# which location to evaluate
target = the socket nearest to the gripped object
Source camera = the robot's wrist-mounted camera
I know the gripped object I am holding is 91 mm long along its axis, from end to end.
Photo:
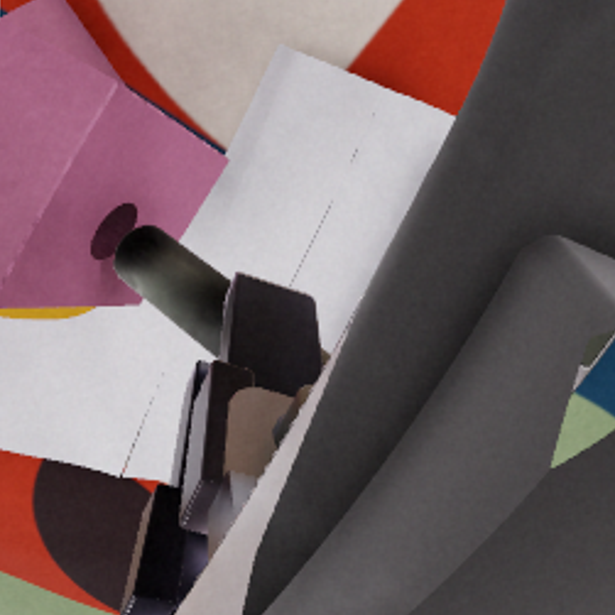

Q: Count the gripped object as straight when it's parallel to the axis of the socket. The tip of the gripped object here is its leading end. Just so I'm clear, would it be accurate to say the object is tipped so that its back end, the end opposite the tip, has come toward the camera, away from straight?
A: Yes
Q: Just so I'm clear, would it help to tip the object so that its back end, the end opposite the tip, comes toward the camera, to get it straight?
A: No
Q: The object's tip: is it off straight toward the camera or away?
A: Away, by 9°.
